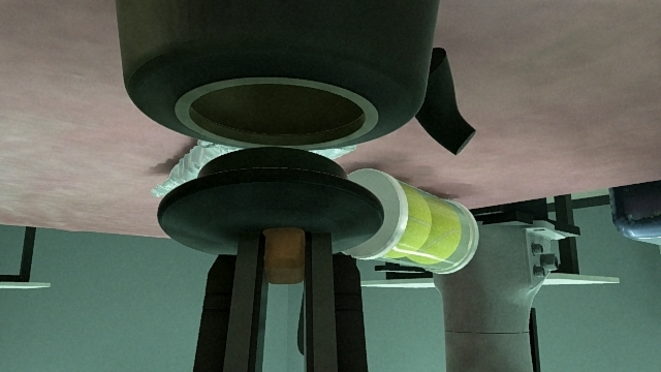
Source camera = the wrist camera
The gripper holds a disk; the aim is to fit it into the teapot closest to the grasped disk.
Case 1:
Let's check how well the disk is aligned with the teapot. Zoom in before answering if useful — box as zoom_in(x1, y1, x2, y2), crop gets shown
zoom_in(120, 40, 430, 350)
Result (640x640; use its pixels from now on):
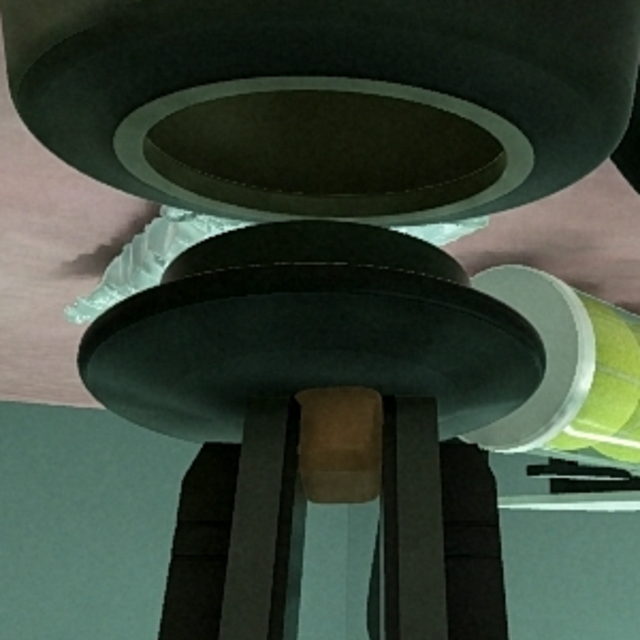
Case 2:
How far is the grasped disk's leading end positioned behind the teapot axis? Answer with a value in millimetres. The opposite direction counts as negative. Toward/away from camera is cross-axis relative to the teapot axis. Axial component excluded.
-0.6
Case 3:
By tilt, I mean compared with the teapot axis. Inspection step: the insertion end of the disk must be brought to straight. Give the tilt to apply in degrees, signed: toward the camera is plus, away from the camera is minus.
13.0°
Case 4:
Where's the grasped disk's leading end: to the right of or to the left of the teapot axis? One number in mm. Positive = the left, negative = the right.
0.8
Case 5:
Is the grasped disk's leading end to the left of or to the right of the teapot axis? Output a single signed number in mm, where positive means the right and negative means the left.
-0.8
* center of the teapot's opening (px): (327, 165)
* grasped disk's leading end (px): (318, 295)
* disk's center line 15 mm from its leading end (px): (317, 399)
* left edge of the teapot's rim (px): (142, 158)
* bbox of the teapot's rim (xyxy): [142, 91, 507, 218]
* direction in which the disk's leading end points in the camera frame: [-0.04, -0.90, 0.43]
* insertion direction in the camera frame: [0.00, -0.98, 0.22]
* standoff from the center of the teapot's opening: 19.0 mm
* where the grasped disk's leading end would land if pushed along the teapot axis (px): (321, 163)
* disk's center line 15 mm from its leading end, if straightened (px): (315, 405)
